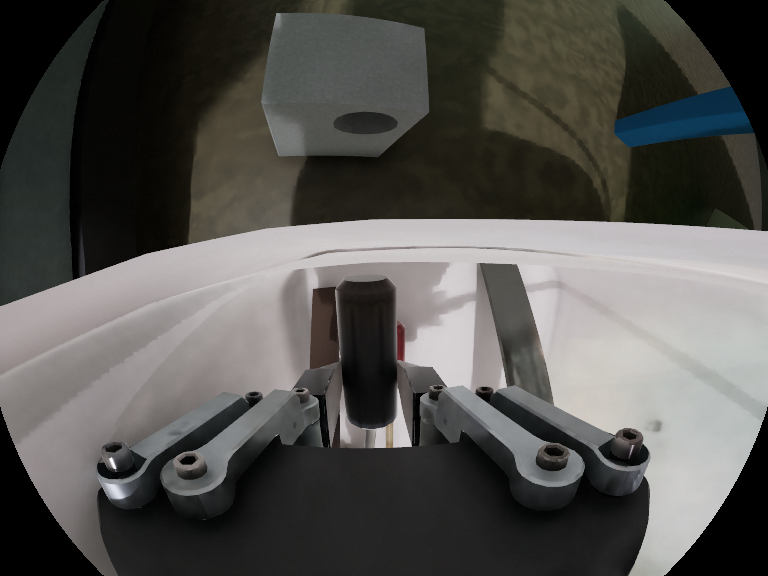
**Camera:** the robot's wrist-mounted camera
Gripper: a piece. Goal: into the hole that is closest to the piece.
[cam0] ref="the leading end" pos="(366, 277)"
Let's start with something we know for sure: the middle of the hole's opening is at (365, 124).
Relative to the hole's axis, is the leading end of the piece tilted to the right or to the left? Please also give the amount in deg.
0°
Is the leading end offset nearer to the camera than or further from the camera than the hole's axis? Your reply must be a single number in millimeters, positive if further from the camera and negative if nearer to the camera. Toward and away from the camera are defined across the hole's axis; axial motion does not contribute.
1.7
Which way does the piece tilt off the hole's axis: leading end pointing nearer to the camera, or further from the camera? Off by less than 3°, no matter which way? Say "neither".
neither
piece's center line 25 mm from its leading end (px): (367, 330)
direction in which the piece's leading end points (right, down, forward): [-0.01, -0.98, -0.20]
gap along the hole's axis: 68.9 mm
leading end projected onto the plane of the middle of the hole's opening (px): (365, 125)
